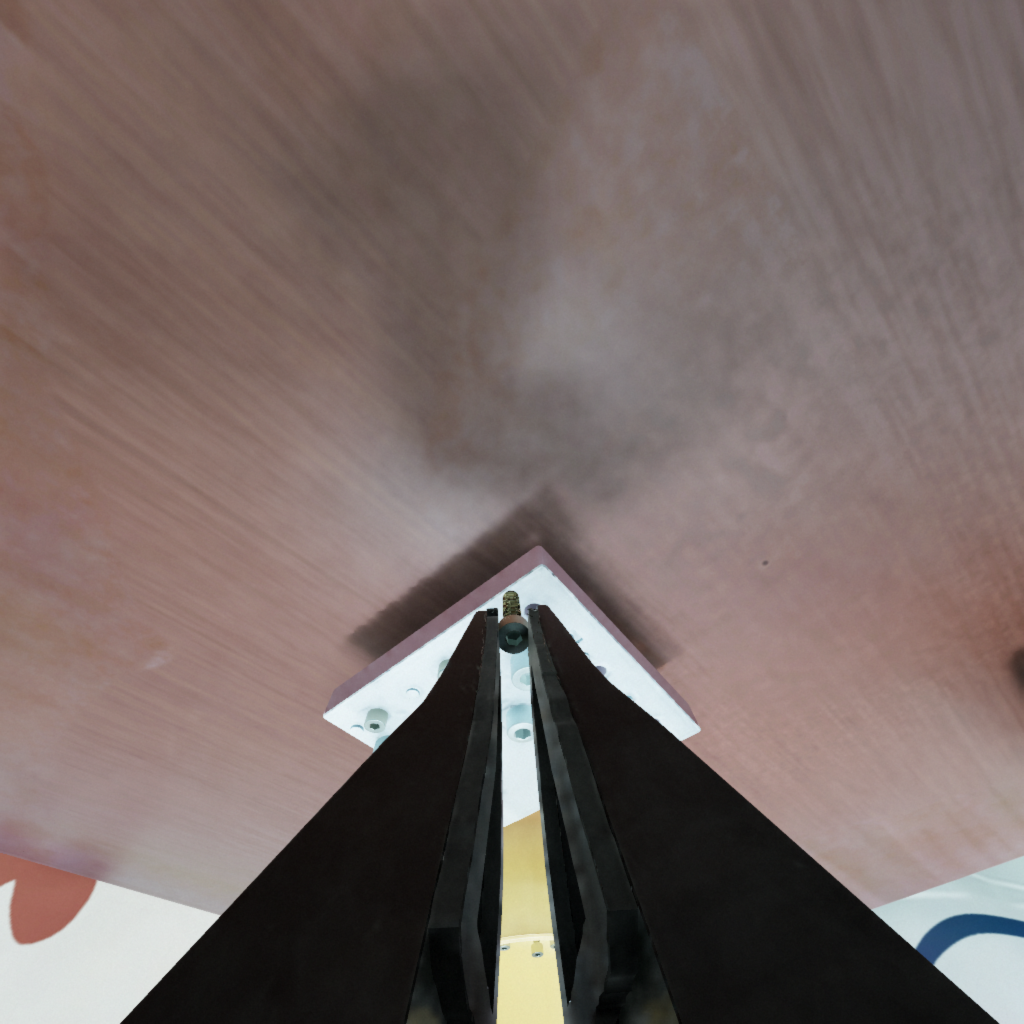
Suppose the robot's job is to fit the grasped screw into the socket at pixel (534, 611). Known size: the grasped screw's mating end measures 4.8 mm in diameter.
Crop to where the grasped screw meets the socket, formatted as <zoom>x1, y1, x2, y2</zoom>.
<zoom>340, 460, 600, 720</zoom>
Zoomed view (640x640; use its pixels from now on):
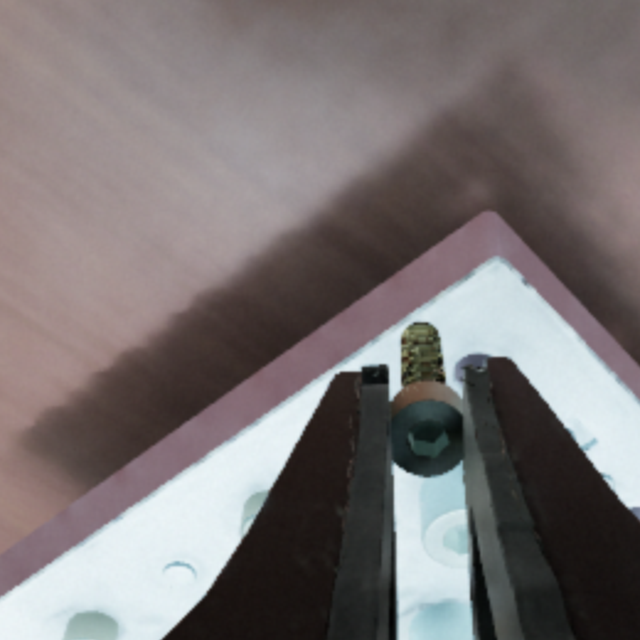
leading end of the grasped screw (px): [419, 335]
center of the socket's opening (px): [477, 373]
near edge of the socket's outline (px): [476, 354]
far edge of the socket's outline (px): [479, 391]
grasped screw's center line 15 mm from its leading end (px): [424, 393]
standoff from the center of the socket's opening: 1.1 cm
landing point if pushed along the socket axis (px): [416, 280]
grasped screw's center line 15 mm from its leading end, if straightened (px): [424, 425]
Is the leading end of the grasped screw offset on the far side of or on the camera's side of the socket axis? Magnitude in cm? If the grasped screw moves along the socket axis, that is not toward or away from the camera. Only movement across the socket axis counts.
1.7 cm to the camera's side
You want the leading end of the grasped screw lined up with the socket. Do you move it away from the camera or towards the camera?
away
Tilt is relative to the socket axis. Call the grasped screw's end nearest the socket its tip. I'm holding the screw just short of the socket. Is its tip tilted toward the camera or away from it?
Away from the camera.
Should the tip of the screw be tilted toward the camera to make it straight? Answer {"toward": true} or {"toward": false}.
{"toward": true}
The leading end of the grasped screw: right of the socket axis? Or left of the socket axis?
left
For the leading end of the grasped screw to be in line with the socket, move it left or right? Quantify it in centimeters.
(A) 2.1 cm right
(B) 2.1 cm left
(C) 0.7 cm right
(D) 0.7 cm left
C
